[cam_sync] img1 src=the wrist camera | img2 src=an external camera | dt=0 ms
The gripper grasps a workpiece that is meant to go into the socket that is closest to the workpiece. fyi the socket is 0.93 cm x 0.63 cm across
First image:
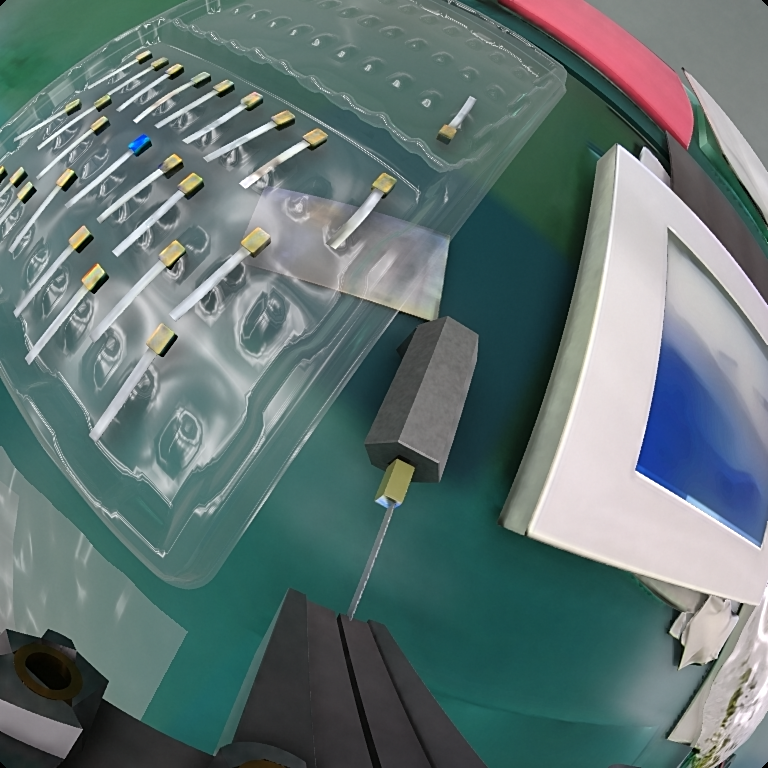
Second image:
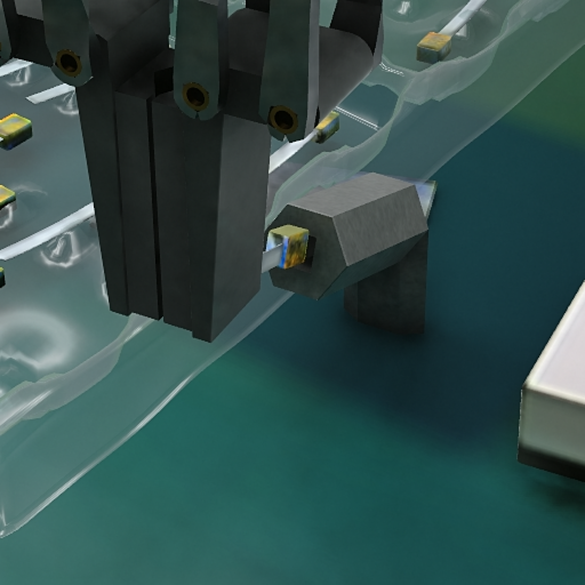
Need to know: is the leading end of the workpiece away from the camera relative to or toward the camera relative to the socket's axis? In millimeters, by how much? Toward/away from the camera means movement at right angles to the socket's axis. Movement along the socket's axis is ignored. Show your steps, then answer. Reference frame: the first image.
The first image: leading end at [401, 466], socket at [402, 464]
The second image: leading end at [297, 243], socket at [302, 252]
Let g be the gap along the axis, d the offset away from the first image's camera, and s the offset to the right in the first image
s ≈ -0.1 mm
In the first image it looks 0.8 mm out along the axis: 0.91 g + 0.41 d = 0.8
In the second image it looks -2.5 mm across the axis (down is positive): 0.93 d + 0.36 s = -2.5
Solving: g = 2.1 mm, d = -2.6 mm
So: toward, 2.6 mm

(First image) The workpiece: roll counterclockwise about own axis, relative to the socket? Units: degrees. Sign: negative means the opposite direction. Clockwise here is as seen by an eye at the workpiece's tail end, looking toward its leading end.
2

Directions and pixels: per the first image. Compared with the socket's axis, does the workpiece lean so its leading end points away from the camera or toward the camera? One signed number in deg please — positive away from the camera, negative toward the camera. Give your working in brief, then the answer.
Leading end at [401, 466]
30 mm back along its center line: [361, 567]
If it were straight, that would be at [360, 567]
The difference has a component of 0.5 px toward the camera
At about 0.48 px/mm, that's 0.5 / 0.48 = 1.0 mm
Its tail end leans asin(1.0 / 30) = 2° that way, so its leading end points away from the camera
So: 2

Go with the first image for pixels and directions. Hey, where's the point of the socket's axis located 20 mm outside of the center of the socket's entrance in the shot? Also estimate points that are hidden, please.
[377, 527]

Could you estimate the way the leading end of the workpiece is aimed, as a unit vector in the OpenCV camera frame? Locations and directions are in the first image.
[0.34, -0.73, 0.60]

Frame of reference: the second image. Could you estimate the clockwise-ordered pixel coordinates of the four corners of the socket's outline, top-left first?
[294, 230], [316, 237], [310, 273], [288, 266]

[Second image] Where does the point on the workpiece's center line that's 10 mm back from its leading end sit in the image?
[279, 249]

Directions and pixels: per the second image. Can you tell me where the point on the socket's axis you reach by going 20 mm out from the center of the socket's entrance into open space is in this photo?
[264, 267]

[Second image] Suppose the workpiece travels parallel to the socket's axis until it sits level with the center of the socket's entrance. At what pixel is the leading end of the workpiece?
[301, 241]

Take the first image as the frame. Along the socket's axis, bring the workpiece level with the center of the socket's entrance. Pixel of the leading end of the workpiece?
[403, 460]
